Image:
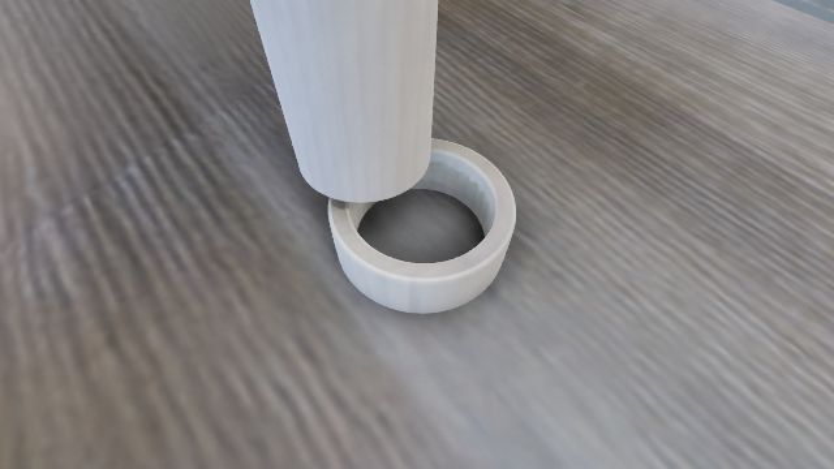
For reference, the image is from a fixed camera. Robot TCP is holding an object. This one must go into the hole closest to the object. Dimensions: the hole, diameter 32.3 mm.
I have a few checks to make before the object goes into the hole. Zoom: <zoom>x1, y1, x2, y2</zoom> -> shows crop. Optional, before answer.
<zoom>150, 0, 530, 380</zoom>
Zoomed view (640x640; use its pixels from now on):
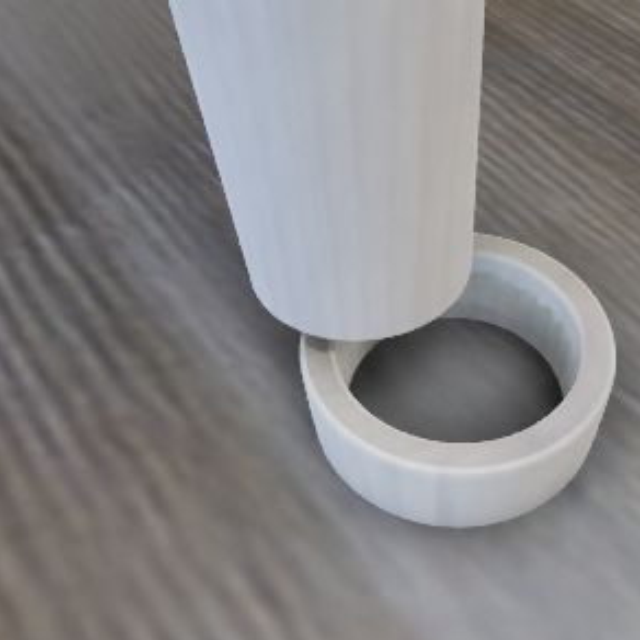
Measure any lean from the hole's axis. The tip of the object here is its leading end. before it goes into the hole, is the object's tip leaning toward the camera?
yes
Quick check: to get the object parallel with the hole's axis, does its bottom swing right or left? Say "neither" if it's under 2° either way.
neither
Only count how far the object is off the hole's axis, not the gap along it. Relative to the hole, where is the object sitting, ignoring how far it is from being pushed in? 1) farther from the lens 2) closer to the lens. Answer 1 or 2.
1
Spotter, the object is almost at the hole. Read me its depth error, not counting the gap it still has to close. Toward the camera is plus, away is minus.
-11 mm
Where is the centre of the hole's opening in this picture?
(457, 335)
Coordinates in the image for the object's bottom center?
(362, 259)
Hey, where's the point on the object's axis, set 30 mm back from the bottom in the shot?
(337, 34)
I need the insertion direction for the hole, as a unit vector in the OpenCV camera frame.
[-0.02, 0.58, 0.81]
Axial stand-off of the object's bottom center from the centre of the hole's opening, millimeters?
4 mm
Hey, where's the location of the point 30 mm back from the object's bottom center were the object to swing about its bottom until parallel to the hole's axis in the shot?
(336, 38)
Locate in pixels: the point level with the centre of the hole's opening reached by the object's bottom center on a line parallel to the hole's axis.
(364, 280)
